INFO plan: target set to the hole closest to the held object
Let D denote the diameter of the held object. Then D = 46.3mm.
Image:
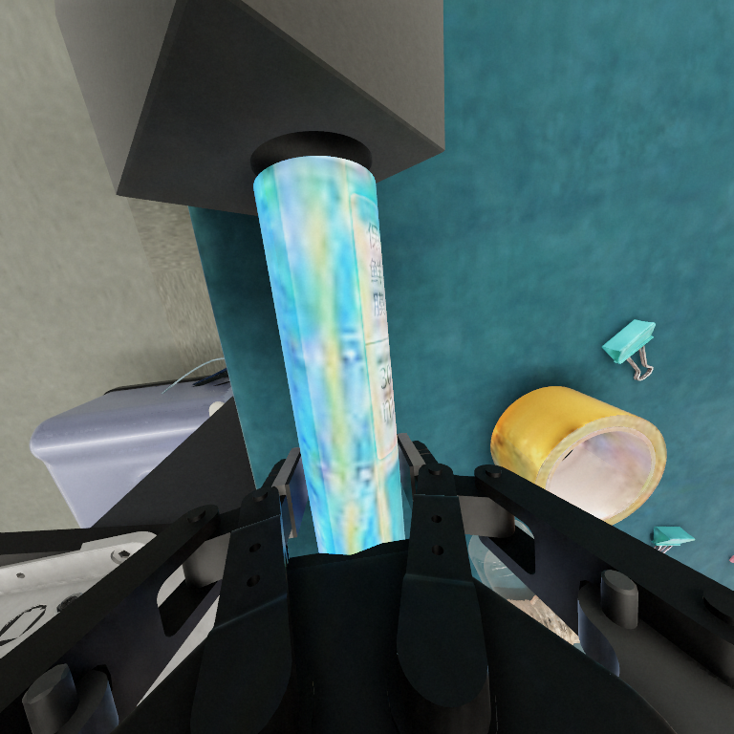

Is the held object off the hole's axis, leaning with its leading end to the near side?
no
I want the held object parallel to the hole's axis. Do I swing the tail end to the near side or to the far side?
far side
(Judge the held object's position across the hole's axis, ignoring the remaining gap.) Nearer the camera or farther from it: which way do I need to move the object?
Farther from it.
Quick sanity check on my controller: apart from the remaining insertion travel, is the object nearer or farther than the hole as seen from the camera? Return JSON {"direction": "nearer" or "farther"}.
{"direction": "nearer"}
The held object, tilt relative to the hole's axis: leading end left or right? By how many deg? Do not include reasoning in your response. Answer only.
right, 1 deg
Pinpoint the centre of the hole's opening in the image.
[313, 167]
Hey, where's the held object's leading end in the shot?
[316, 190]
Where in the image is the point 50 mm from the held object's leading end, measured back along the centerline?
[333, 319]
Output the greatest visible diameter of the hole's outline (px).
122 px
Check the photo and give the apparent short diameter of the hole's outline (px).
60 px
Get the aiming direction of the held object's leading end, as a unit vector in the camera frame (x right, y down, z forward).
[-0.10, -0.97, -0.21]
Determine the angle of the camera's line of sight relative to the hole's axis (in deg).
68 deg
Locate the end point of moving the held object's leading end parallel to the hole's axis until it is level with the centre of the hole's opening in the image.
[312, 160]
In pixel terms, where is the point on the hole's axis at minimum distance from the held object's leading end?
[317, 195]
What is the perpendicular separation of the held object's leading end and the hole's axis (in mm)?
6 mm
